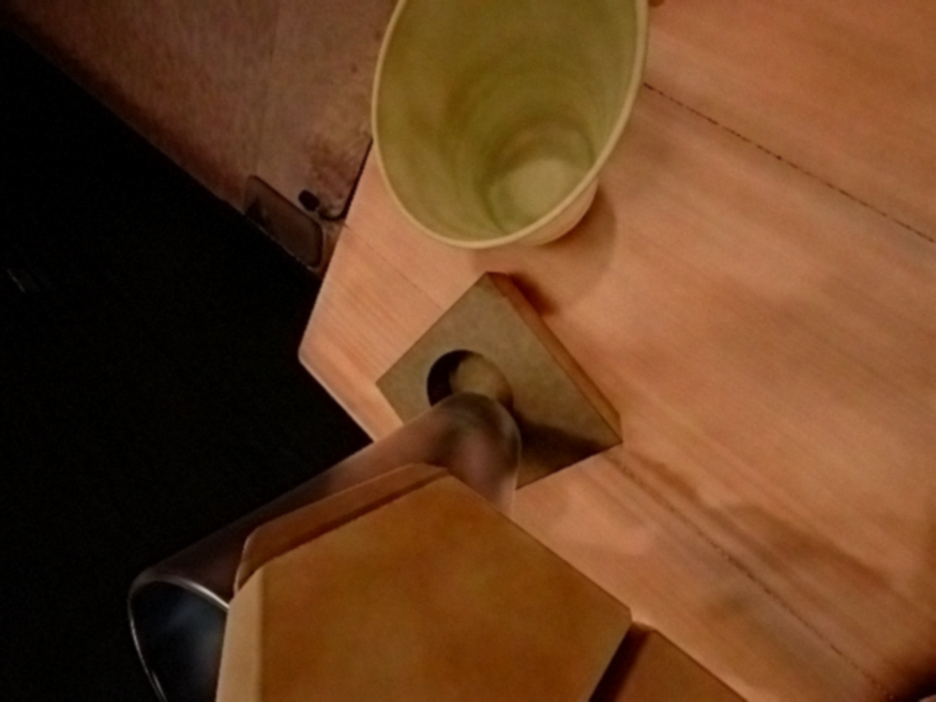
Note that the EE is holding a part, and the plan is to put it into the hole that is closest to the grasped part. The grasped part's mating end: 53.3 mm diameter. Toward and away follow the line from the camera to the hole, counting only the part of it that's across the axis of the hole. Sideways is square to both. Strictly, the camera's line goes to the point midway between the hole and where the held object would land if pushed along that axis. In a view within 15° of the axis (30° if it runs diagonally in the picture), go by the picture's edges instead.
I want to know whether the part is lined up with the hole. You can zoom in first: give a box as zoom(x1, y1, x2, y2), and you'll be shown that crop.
zoom(380, 280, 610, 510)
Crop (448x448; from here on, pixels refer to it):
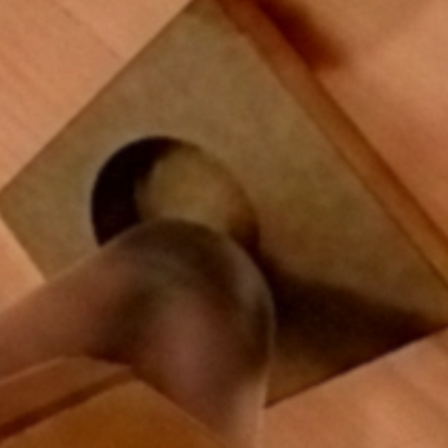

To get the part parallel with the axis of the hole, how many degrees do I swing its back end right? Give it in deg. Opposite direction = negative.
-4

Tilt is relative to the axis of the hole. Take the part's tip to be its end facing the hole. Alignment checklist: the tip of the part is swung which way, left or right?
left

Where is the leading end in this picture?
[185, 300]

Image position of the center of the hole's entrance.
[169, 227]

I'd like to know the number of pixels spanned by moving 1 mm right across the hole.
3.3

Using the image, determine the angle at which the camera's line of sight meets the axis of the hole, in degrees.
34°

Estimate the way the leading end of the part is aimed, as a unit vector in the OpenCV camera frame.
[0.35, -0.23, 0.91]

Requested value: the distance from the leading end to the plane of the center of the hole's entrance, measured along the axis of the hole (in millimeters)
20.1 mm

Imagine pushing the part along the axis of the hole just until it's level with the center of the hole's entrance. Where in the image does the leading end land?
[212, 267]

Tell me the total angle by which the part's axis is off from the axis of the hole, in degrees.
5°
